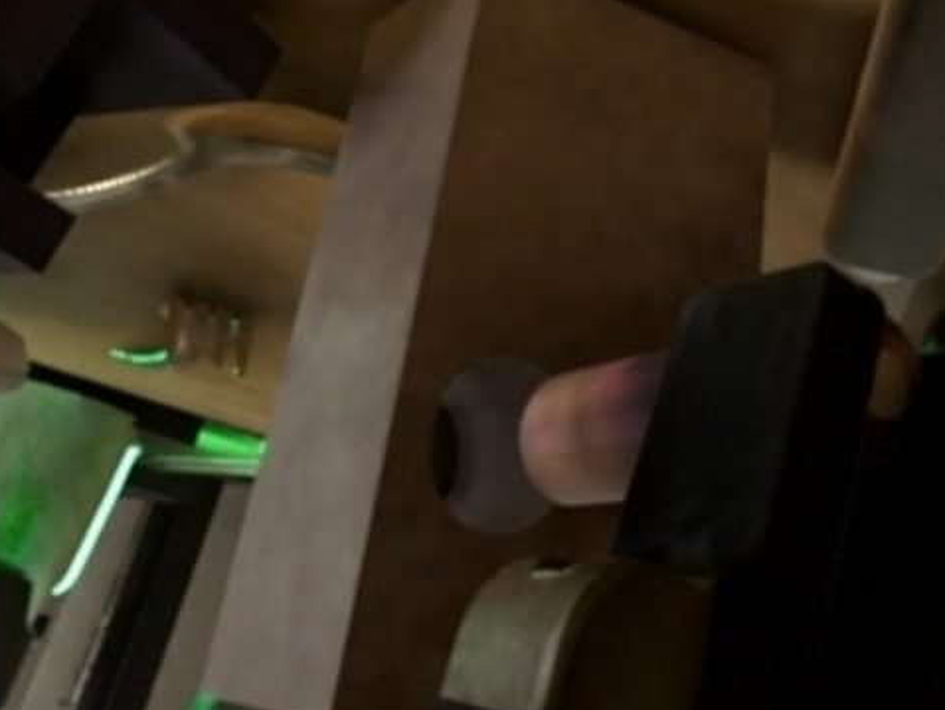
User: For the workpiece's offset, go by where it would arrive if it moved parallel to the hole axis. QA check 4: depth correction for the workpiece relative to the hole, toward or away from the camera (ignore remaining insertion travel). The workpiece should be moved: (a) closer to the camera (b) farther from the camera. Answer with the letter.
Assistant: a
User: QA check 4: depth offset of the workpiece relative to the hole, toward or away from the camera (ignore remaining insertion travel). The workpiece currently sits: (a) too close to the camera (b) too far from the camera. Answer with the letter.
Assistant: b
